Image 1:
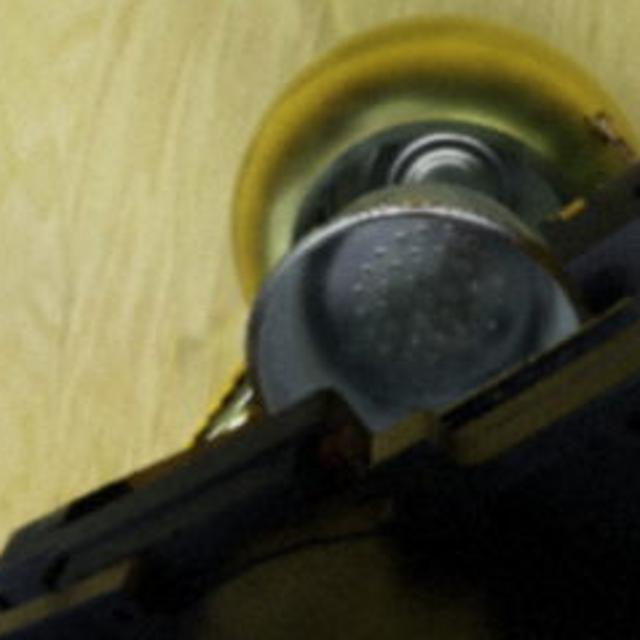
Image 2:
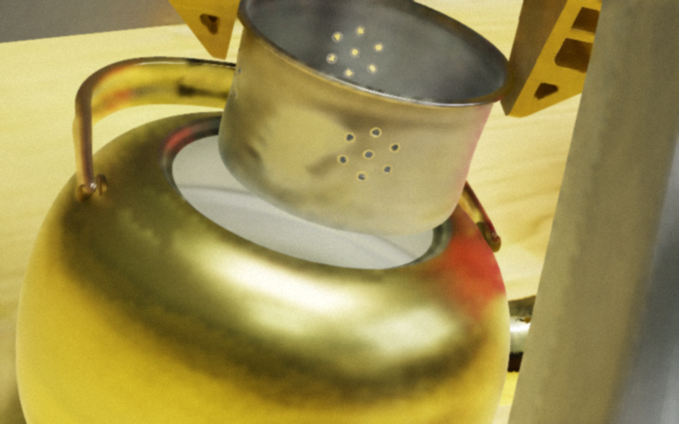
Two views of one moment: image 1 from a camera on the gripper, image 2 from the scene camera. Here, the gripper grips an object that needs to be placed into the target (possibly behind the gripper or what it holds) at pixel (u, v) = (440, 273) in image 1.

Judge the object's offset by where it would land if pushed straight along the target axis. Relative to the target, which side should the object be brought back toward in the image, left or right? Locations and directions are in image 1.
Right
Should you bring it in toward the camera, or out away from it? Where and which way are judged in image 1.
In toward the camera
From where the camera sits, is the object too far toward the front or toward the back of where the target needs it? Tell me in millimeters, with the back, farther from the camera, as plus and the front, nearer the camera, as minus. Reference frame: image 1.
+7.2 mm
